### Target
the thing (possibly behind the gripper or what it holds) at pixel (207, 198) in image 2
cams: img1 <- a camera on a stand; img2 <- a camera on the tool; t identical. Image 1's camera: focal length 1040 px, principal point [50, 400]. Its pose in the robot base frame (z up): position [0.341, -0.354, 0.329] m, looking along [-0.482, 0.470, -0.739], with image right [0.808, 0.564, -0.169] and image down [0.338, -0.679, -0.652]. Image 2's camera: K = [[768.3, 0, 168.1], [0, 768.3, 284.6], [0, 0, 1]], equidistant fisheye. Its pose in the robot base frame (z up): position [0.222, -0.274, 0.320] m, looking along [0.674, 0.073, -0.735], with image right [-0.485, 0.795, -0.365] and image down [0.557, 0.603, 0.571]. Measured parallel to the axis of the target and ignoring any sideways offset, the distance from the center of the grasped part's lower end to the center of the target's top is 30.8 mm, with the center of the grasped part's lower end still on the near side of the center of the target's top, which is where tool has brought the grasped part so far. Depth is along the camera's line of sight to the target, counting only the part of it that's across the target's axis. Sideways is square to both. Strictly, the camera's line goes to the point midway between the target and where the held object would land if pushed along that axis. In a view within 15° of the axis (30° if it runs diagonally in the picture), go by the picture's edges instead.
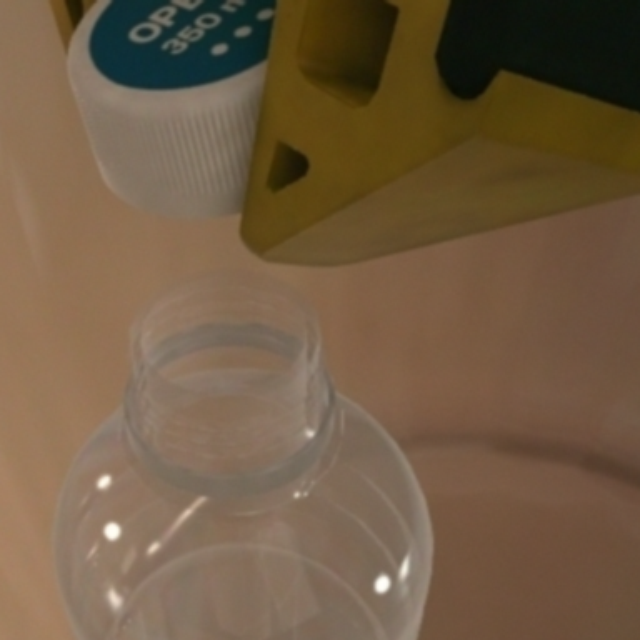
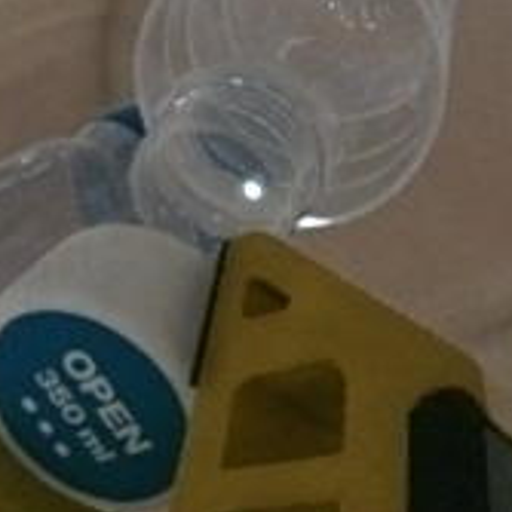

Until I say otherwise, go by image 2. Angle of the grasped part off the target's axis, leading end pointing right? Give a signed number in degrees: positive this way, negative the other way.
6

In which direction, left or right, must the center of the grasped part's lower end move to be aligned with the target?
left

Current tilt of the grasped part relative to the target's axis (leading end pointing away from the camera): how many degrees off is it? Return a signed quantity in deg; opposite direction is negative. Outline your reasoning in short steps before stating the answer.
Leading end at [143, 342]
10 mm back along its center line: [104, 388]
If it were straight, that would be at [107, 399]
The difference has a component of 6.2 px toward the camera
At about 5.6 px/mm, that's 6.2 / 5.6 = 1.1 mm
Its rear end leans asin(1.1 / 10) = 6° that way, so its leading end points away from the camera
Answer: 6

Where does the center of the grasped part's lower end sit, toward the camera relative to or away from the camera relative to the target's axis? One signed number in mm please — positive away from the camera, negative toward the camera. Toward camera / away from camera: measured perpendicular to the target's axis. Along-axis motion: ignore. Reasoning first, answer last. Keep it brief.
Image 2: leading end at [143, 342], target at [207, 198]
Image 1: leading end at [226, 126], target at [223, 331]
Let g be the gap along the axis, d the offset away from image 2's camera, and s the offset to the right in image 2
s ≈ 3.1 mm
In image 2 it looks 18.4 mm out along the axis: 0.58 g + 0.81 d - 0.02 s = 18.4
In image 1 it looks 23.4 mm out along the axis: 0.7 g - 0.31 d + 0.64 s = 23.4
Solving: g = 30.9 mm, d = 0.7 mm
Answer: 0.7

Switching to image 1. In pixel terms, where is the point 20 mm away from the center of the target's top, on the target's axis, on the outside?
[215, 216]

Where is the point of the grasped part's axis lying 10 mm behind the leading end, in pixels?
[208, 53]

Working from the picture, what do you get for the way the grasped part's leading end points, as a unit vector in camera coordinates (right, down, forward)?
[0.31, 0.60, 0.74]

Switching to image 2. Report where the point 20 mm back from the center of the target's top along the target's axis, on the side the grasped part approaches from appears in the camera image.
[157, 274]

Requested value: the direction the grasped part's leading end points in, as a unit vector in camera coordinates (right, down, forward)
[0.40, -0.44, 0.80]

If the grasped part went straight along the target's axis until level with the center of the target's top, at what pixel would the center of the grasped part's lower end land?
[223, 212]

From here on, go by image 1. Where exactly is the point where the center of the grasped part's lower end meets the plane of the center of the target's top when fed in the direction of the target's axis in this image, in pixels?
[235, 317]
